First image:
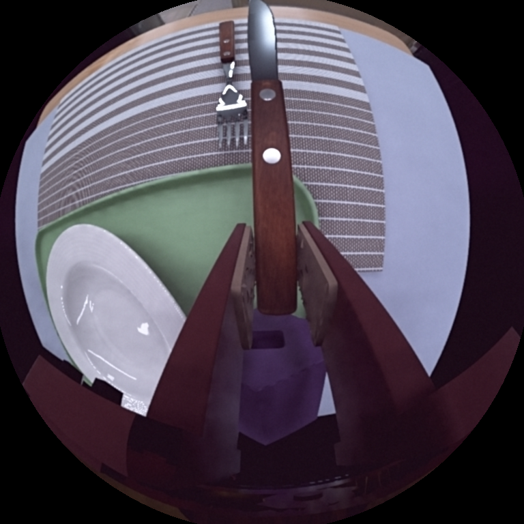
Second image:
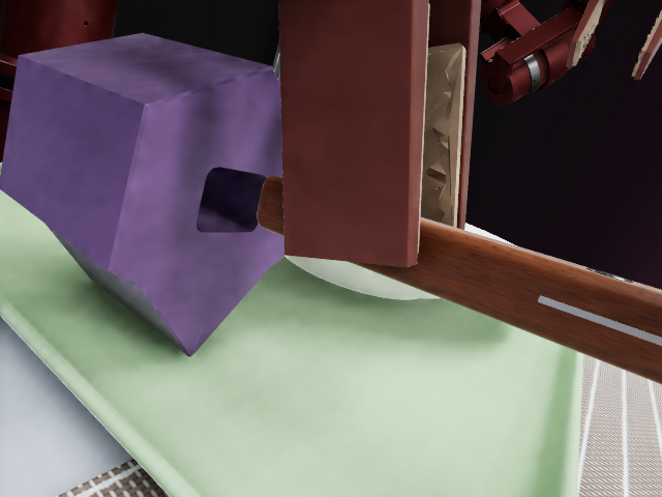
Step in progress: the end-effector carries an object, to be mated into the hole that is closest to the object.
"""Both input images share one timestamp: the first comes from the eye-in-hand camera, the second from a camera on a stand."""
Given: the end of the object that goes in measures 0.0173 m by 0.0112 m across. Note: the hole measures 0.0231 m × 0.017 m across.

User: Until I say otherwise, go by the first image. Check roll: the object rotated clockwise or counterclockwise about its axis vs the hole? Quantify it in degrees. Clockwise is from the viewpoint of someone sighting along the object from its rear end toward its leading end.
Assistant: 1° clockwise
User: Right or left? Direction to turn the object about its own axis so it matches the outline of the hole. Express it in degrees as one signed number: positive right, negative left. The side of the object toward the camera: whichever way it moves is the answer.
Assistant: 1
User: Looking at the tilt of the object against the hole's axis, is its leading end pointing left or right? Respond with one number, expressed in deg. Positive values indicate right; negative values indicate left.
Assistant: -1
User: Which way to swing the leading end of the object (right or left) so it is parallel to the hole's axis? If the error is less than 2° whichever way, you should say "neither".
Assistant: neither
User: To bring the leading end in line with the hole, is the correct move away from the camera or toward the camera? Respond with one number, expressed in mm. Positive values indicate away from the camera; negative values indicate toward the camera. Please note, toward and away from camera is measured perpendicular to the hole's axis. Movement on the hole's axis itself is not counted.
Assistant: 7.2
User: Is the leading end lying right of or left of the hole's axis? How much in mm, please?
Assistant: 7.7 mm right
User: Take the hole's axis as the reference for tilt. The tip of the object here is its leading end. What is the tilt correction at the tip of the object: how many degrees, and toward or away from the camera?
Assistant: 5° toward the camera
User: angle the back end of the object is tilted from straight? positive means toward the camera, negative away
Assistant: +5°
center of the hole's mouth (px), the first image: [262, 339]
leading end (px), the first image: [277, 311]
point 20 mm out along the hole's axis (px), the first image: [259, 304]
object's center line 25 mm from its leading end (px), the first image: [275, 256]
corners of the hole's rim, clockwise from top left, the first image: [243, 331], [284, 329], [285, 348], [237, 349]
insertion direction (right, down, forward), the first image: [0.07, 0.98, 0.19]
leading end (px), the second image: [276, 201]
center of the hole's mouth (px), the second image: [234, 202]
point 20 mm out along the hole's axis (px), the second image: [292, 230]
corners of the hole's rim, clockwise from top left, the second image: [209, 165], [271, 176], [255, 232], [191, 232]
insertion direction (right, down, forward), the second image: [-0.80, -0.39, 0.46]
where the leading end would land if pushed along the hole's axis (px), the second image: [218, 174]
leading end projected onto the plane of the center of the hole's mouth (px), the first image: [278, 346]
